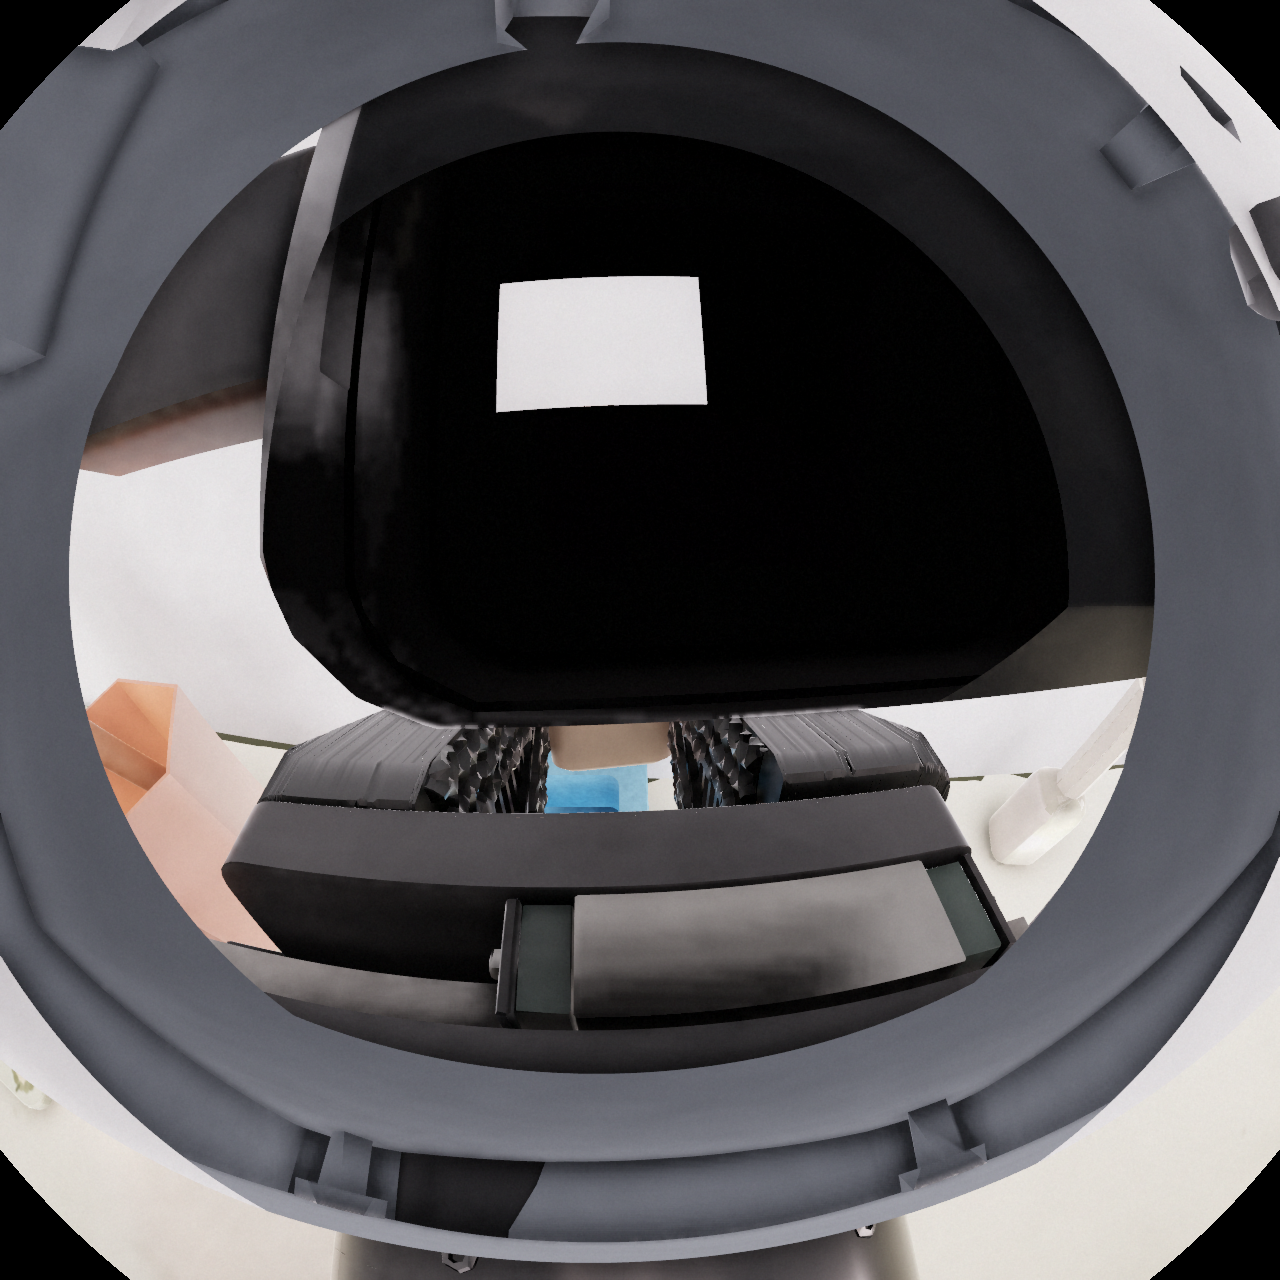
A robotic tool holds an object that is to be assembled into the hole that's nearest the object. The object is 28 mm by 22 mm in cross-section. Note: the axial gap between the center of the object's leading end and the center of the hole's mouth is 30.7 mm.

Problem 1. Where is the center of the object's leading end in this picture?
[610, 739]
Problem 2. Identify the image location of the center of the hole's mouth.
[567, 809]
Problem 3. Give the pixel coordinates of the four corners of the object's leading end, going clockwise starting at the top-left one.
[555, 717], [656, 707], [671, 764], [557, 776]
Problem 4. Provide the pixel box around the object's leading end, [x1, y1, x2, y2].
[555, 707, 671, 776]
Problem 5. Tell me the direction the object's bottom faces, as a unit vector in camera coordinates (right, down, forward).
[0.01, 0.83, 0.55]
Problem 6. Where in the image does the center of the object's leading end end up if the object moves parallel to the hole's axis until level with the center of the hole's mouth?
[614, 800]
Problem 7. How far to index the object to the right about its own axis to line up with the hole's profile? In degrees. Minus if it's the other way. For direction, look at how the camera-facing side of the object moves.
-6.9
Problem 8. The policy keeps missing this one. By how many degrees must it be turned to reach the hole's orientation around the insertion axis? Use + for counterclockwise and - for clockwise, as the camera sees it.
-6.9°
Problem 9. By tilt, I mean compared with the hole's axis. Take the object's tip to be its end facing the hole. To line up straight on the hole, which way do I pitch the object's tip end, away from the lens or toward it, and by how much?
Away from the lens, 11.7°
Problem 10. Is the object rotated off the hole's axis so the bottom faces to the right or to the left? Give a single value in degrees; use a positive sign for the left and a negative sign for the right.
1.5
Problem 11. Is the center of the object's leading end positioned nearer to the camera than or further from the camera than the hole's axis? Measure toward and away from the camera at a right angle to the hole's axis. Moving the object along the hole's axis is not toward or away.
Further
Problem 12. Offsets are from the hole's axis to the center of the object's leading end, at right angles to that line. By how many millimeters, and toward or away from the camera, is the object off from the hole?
1.0 mm away from the camera.
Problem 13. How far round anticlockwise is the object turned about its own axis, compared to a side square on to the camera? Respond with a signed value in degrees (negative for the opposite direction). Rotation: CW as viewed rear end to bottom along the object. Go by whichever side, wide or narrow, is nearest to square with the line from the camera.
3.3
